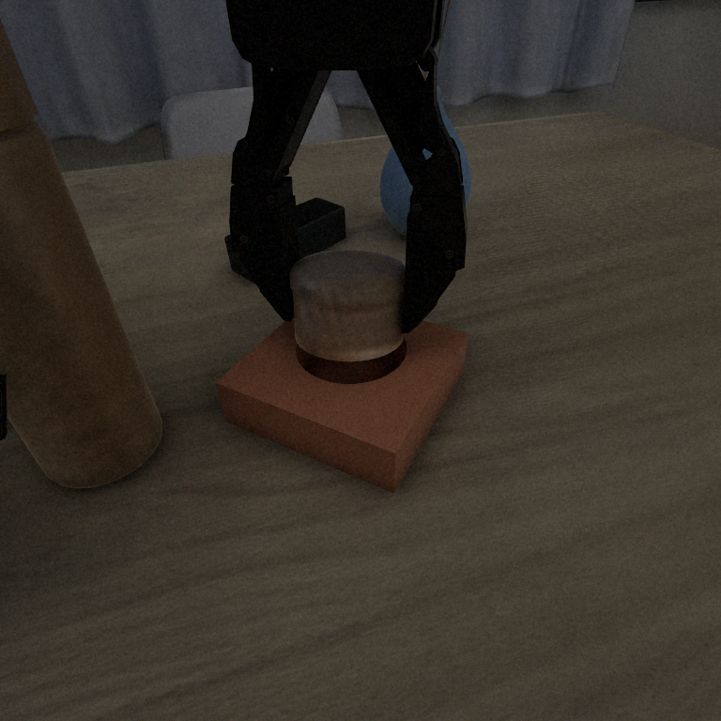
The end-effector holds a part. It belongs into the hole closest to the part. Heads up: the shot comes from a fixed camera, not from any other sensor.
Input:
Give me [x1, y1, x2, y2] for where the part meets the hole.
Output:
[240, 200, 450, 410]
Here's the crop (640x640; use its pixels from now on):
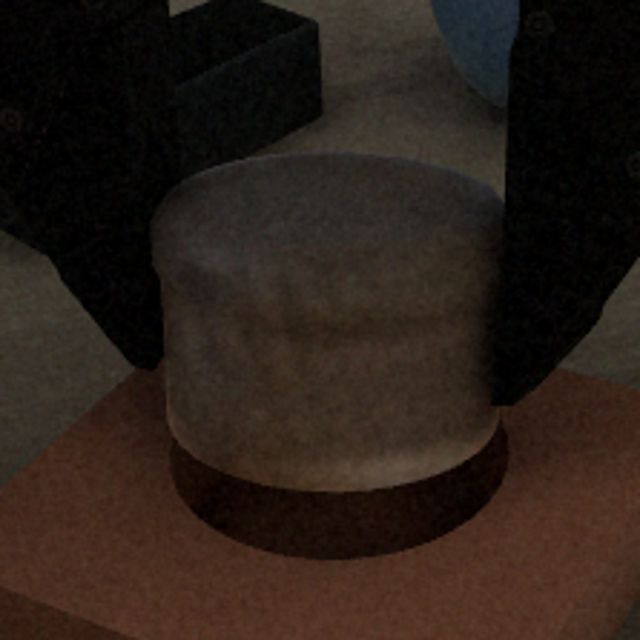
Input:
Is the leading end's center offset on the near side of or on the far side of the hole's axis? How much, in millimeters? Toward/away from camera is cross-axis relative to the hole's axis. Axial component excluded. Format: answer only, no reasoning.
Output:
far side, 1 mm
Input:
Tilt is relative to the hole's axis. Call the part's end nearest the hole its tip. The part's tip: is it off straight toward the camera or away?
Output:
Toward, by 9°.
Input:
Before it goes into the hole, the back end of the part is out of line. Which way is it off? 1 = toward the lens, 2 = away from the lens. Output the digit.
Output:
2
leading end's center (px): [333, 412]
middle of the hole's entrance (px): [339, 446]
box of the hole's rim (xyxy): [170, 351, 509, 559]
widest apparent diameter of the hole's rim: 340 px
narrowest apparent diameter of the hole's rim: 207 px
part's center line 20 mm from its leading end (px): [333, 318]
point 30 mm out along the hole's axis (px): [334, 319]
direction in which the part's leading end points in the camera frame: [-0.01, 0.86, 0.51]
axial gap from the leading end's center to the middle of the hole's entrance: 8 mm
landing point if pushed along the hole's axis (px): [335, 443]
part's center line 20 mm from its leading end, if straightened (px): [330, 327]
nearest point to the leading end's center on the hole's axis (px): [338, 416]
